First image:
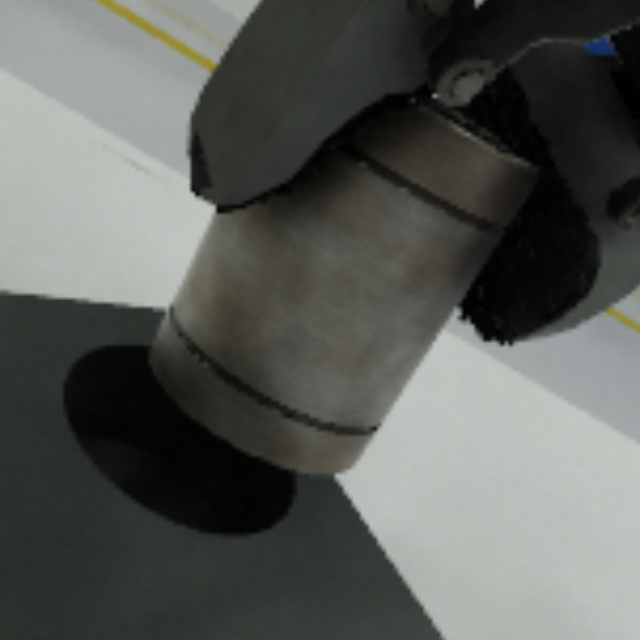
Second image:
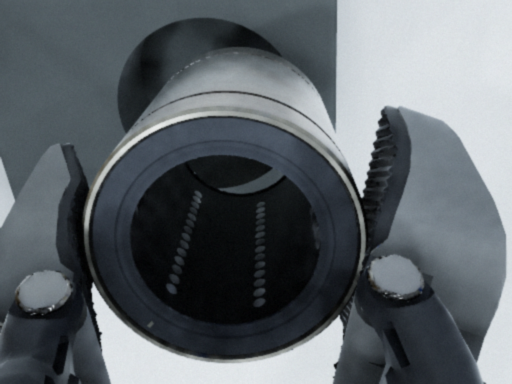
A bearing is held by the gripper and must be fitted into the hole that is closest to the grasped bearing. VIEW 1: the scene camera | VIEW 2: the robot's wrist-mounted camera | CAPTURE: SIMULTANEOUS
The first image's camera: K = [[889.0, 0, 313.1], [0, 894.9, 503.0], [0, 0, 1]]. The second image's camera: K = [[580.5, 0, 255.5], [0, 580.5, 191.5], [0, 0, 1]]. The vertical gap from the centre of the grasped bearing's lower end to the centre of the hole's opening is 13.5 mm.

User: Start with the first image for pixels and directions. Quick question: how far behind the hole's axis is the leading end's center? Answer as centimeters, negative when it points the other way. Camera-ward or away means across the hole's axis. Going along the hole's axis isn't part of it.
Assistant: +0.66
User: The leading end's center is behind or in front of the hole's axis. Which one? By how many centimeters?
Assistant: behind, 0.66 cm
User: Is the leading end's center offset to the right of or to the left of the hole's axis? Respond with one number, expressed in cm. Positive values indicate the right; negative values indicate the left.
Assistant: +0.88
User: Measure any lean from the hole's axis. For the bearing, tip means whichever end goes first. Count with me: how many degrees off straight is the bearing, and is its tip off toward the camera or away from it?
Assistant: 8 degrees, toward the camera.
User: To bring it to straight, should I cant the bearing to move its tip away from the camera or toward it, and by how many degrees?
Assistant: Tip away from the camera, 8°
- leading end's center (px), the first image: [257, 402]
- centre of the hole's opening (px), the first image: [186, 434]
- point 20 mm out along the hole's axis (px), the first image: [230, 369]
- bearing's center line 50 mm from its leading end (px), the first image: [371, 195]
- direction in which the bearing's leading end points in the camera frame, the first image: [-0.48, 0.76, 0.45]
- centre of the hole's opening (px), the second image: [208, 110]
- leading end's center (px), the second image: [240, 136]
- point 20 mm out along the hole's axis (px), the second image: [199, 139]
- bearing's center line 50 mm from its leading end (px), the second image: [230, 204]
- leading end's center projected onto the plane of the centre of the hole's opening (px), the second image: [243, 117]
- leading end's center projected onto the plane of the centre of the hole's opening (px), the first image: [228, 443]
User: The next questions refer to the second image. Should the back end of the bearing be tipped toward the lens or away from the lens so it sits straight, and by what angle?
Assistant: Away from the lens, 10°
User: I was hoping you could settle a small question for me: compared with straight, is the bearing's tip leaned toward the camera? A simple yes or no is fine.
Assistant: No
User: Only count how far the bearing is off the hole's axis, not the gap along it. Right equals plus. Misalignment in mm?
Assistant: 11.0 mm
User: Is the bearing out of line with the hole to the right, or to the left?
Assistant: right
